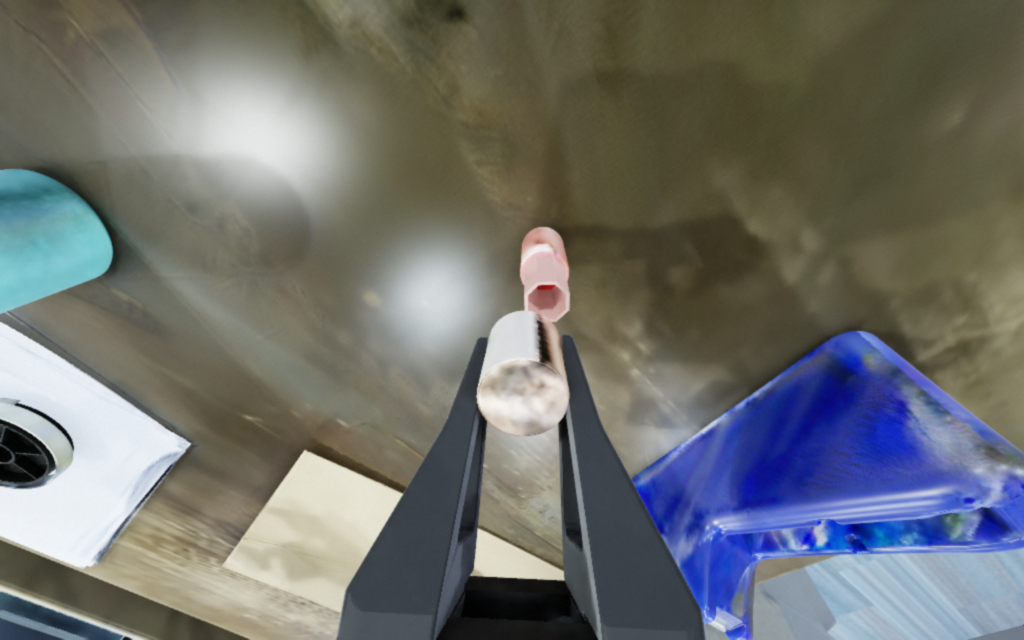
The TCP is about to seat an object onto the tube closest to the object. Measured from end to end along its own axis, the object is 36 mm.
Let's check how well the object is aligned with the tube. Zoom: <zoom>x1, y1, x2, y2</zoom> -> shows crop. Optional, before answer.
<zoom>420, 280, 650, 510</zoom>
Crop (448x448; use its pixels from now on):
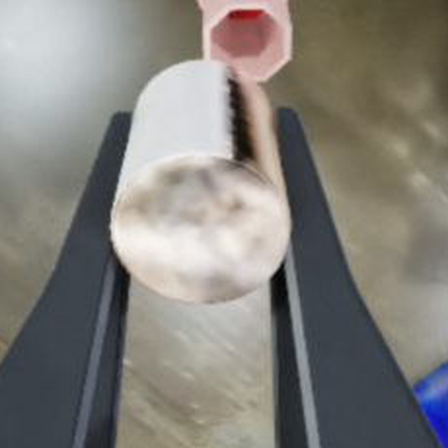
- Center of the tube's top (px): (246, 44)
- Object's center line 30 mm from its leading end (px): (201, 211)
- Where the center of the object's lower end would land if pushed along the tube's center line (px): (205, 50)
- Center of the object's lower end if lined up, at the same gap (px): (252, 115)
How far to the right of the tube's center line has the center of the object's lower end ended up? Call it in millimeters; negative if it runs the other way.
-9.2
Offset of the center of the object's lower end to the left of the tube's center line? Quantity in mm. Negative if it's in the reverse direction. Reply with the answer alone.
9.2
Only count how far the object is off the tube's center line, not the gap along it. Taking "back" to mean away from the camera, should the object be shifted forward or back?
forward
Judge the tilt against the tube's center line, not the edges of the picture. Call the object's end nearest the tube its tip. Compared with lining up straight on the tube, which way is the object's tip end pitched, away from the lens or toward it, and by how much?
Away from the lens, 6.1°
